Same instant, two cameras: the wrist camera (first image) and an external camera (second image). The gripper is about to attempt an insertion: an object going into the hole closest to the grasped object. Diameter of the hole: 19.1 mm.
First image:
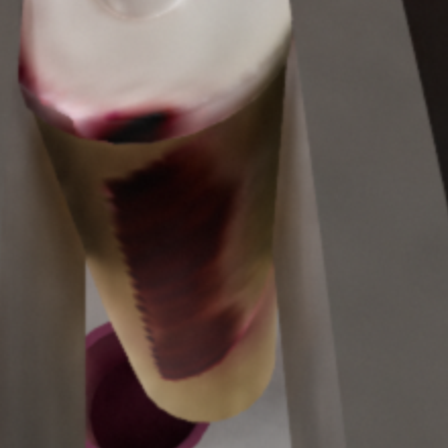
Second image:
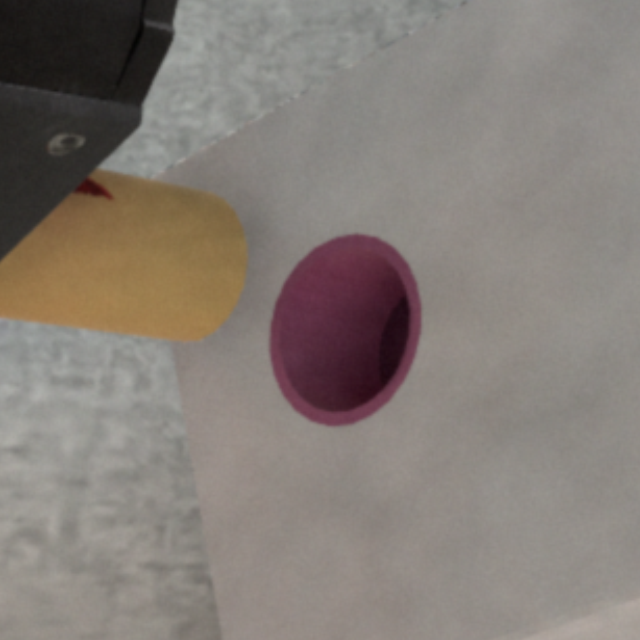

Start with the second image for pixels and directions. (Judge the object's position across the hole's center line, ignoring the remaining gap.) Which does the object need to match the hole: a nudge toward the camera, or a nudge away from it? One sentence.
It needs a nudge toward the camera.

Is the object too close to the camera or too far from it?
Too far

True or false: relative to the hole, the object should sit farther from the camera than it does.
False

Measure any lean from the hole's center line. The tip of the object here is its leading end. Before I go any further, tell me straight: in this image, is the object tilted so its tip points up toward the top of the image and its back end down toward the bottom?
Yes

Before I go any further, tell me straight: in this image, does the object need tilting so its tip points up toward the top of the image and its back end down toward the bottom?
No

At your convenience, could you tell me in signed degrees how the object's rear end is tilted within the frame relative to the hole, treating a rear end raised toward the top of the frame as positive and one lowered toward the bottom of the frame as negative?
-3.4°

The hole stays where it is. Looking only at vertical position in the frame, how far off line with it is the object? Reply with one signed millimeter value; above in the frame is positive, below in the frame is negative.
+3.0 mm

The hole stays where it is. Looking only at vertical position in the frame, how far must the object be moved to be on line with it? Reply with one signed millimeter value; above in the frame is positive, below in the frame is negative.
-3.0 mm

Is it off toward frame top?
Yes
